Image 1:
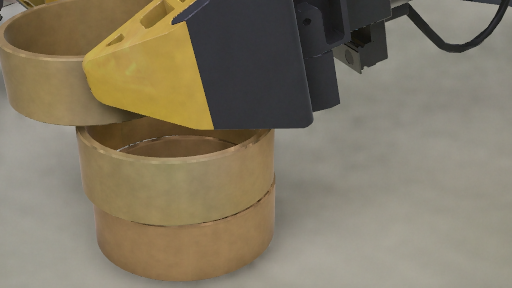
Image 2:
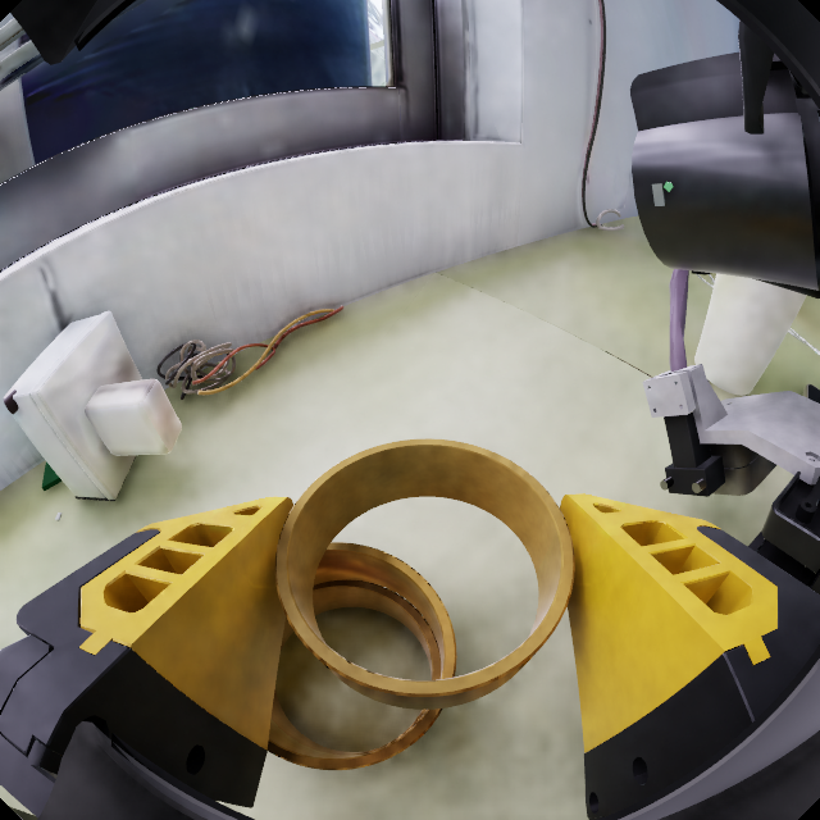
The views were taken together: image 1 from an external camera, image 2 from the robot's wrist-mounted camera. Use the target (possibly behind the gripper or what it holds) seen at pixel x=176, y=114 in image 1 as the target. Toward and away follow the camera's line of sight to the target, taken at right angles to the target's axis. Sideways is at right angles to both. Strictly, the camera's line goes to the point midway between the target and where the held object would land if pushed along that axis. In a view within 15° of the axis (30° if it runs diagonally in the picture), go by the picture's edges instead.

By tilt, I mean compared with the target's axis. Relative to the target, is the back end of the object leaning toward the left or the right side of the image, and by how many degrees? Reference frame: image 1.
Toward the left side, 3 degrees
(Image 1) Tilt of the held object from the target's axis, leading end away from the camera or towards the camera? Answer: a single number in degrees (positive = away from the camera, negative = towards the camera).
+1
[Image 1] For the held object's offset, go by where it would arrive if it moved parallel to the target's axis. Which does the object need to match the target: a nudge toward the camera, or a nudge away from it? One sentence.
It needs a nudge toward the camera.
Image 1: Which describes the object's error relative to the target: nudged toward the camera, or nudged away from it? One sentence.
It's nudged away from the camera.
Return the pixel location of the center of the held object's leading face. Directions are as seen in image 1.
[105, 83]
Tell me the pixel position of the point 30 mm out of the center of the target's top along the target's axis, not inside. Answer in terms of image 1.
[172, 31]
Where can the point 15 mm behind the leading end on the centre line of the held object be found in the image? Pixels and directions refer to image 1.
[100, 45]
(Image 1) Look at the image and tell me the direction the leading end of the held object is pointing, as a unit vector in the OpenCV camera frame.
[0.03, 0.88, 0.48]
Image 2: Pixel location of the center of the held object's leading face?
[425, 586]
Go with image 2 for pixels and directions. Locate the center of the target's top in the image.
[327, 648]
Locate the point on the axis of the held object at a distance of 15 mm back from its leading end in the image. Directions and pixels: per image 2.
[424, 560]
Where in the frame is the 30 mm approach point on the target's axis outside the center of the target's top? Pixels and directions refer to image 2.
[294, 615]
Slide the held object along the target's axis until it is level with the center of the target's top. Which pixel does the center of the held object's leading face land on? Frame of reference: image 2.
[425, 591]
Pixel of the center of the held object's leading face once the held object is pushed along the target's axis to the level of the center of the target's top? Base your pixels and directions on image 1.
[106, 95]
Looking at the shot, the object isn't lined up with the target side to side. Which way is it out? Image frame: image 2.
Right
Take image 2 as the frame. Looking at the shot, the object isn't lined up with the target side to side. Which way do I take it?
Left
